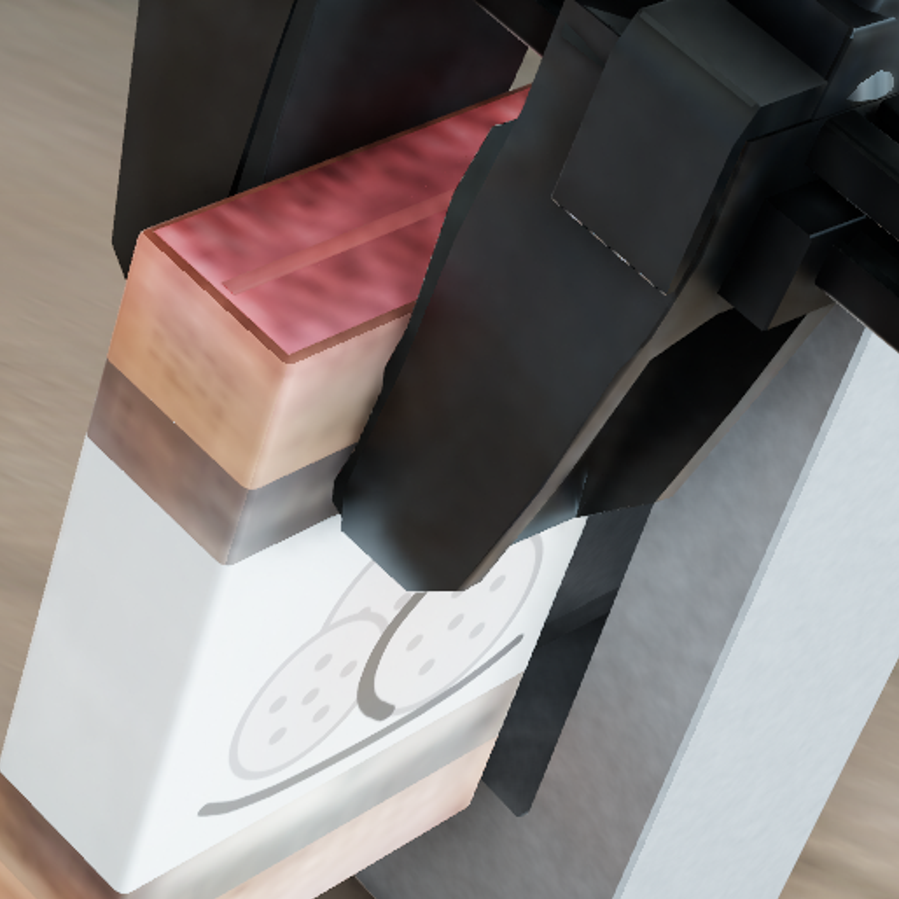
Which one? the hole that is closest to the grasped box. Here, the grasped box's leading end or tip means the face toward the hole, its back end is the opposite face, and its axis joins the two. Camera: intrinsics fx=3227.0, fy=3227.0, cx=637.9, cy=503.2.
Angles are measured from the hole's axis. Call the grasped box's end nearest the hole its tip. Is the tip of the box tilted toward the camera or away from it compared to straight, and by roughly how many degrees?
Away from the camera, 4°
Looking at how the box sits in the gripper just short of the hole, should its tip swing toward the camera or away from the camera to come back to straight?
Its tip should swing 4° toward the camera.
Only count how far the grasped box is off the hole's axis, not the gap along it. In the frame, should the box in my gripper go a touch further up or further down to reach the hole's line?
down
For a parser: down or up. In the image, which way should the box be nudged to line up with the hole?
down
